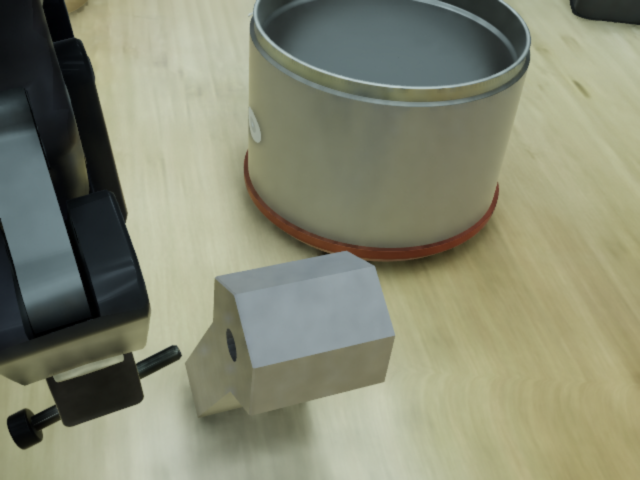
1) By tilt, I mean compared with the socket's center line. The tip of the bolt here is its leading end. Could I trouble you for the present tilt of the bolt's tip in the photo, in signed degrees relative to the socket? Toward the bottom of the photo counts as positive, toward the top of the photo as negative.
-15°
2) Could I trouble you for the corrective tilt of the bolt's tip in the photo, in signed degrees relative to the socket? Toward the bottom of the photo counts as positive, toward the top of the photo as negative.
+15°
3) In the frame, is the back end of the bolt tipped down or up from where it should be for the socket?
down
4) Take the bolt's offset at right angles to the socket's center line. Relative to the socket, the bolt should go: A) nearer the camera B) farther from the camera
B
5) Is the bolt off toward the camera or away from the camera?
toward the camera
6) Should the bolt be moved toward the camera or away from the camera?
away from the camera
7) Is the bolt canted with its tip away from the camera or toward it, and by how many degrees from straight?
Tip toward the camera, 16°
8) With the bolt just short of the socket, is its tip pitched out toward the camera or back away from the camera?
Out toward the camera
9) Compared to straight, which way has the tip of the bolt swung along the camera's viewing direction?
Toward the camera
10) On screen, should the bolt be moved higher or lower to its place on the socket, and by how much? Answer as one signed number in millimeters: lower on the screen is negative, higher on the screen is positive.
-1.6 mm
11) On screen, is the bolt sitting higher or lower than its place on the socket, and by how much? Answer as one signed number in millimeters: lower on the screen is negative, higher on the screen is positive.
+1.6 mm
